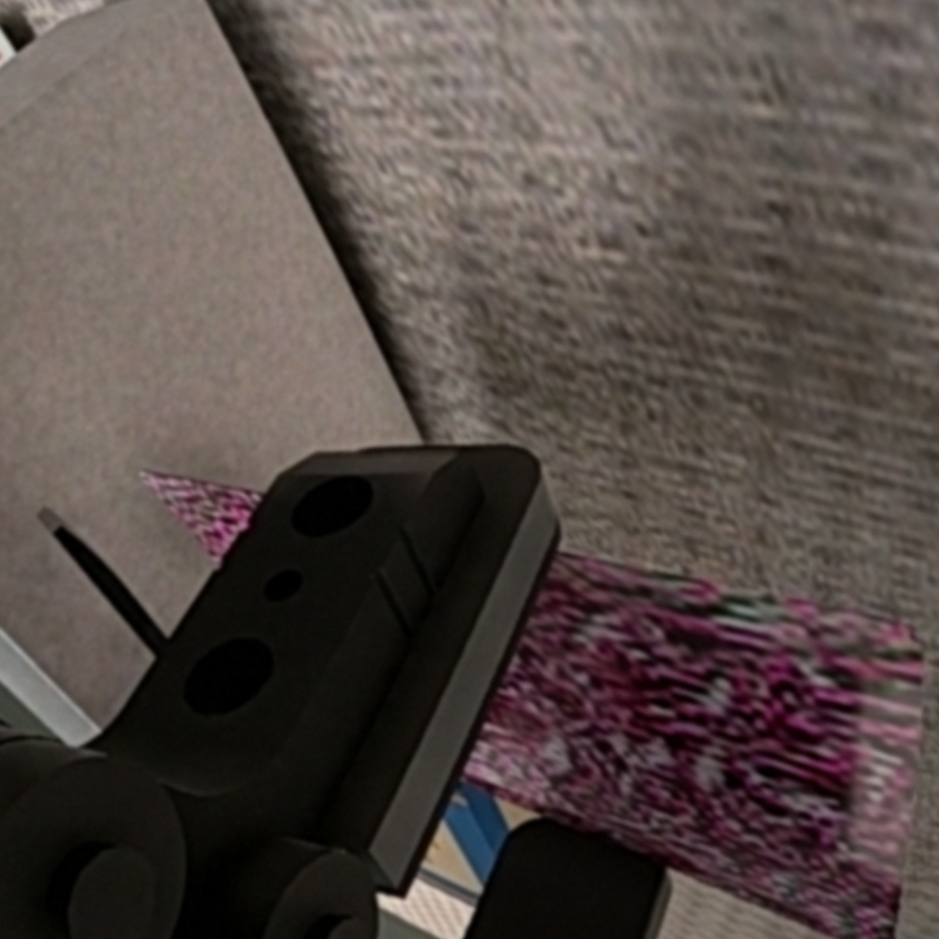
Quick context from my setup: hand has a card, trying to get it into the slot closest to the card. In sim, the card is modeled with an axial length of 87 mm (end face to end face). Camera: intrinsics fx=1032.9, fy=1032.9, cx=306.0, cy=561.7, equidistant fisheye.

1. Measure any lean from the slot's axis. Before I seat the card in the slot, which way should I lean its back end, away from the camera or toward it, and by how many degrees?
Away from the camera, by 4 degrees.
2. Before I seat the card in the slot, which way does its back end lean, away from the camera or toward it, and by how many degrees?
Toward the camera, by 4 degrees.
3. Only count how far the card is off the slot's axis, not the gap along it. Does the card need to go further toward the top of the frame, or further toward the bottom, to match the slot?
Further toward the bottom
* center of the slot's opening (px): [173, 661]
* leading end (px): [250, 613]
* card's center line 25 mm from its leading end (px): [390, 662]
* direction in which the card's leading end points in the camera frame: [-0.69, -0.20, 0.70]
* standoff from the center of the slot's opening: 10.8 mm
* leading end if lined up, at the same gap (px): [225, 684]
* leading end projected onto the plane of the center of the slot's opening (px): [197, 593]
